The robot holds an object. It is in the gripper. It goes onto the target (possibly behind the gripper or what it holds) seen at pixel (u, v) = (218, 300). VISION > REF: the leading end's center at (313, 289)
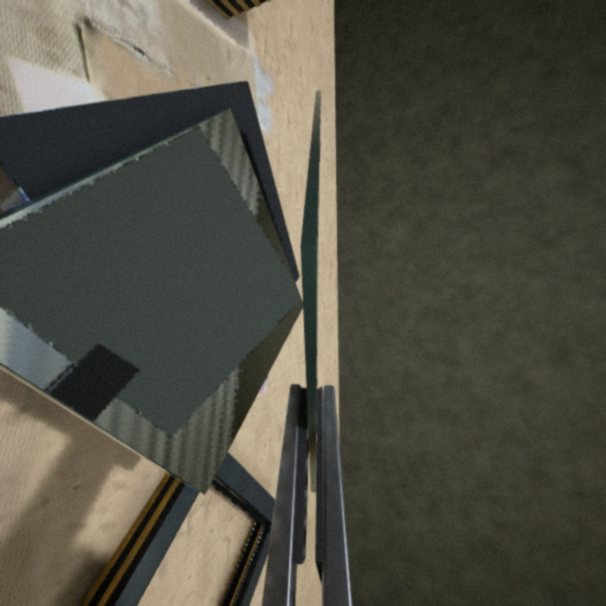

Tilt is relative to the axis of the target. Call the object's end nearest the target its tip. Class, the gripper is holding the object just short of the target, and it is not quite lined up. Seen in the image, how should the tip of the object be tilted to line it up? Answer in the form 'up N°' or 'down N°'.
up 2°

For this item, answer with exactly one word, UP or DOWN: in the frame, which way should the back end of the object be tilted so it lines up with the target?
DOWN

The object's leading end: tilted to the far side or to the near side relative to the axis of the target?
near side

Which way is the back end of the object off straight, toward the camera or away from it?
Away from the camera, by 24°.

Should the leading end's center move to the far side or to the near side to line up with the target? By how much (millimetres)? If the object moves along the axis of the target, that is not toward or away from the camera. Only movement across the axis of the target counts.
near side, 19.8 mm

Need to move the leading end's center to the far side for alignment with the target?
no

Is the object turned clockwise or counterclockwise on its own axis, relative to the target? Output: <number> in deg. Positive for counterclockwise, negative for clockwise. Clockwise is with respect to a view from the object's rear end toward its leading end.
0
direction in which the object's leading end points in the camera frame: [-1.00, -0.01, 0.06]
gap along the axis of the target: 51.4 mm
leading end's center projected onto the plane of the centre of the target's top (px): (240, 286)
